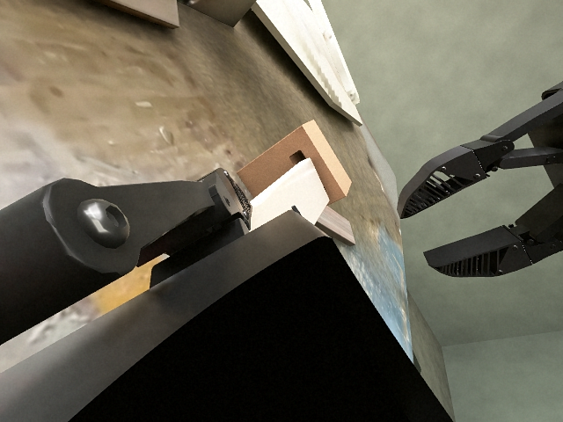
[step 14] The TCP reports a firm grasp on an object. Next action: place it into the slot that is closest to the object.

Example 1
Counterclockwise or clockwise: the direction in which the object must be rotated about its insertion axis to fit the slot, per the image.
counterclockwise
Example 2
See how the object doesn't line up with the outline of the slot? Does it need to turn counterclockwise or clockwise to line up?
counterclockwise
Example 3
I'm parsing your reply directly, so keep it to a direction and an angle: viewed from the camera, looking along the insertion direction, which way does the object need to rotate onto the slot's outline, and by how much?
counterclockwise 8°
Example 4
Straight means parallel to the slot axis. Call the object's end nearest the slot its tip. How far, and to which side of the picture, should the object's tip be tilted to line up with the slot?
3° to the left
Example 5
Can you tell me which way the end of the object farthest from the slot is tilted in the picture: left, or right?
Left
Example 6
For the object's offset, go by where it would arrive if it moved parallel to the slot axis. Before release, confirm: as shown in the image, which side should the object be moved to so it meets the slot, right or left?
Left
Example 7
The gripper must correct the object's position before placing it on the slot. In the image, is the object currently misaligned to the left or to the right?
To the right
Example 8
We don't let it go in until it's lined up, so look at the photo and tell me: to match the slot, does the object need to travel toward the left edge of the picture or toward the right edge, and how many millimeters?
Toward the left edge, 8 mm
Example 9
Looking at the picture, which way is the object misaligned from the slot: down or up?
Down
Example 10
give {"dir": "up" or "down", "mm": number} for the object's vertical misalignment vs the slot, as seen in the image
{"dir": "down", "mm": 6}
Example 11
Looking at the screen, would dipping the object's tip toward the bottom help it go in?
Yes
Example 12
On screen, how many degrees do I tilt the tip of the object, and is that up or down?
2°, down
